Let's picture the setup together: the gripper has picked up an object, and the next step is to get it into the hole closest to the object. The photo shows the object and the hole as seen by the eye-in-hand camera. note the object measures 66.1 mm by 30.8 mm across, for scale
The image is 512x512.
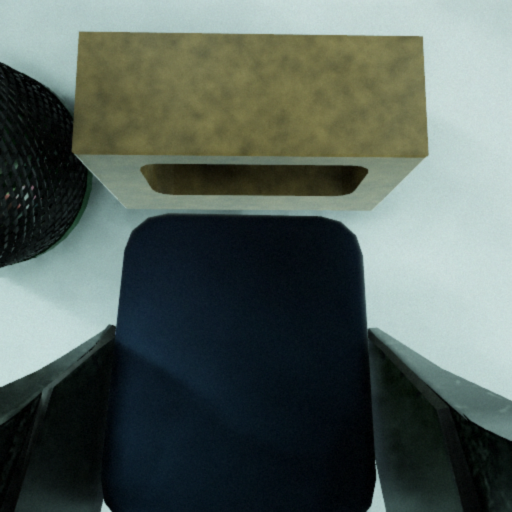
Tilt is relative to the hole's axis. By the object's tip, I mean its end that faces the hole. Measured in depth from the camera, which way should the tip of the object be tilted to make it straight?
Toward the camera

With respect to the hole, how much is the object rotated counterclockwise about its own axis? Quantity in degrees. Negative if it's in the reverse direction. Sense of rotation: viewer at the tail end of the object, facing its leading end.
0

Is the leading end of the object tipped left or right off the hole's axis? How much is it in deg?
right, 1°

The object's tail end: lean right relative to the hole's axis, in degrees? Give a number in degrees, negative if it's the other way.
-1

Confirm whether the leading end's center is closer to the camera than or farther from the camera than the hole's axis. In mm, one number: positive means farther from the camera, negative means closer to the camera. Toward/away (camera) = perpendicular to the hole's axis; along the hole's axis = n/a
-8

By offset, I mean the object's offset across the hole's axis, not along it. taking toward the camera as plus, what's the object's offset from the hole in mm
+8 mm

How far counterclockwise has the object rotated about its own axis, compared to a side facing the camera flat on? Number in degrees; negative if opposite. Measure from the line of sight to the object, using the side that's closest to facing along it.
0

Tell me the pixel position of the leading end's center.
(244, 228)

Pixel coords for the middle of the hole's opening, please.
(254, 181)

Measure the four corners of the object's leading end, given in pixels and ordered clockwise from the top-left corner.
(148, 208), (340, 212), (326, 246), (162, 242)

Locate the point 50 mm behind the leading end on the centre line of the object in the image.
(241, 401)

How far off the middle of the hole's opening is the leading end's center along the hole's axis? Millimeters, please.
17 mm

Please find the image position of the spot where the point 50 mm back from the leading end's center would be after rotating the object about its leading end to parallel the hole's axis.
(243, 400)

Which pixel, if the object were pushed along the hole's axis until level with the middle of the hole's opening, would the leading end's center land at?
(245, 173)

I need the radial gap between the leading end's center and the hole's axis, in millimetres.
9 mm
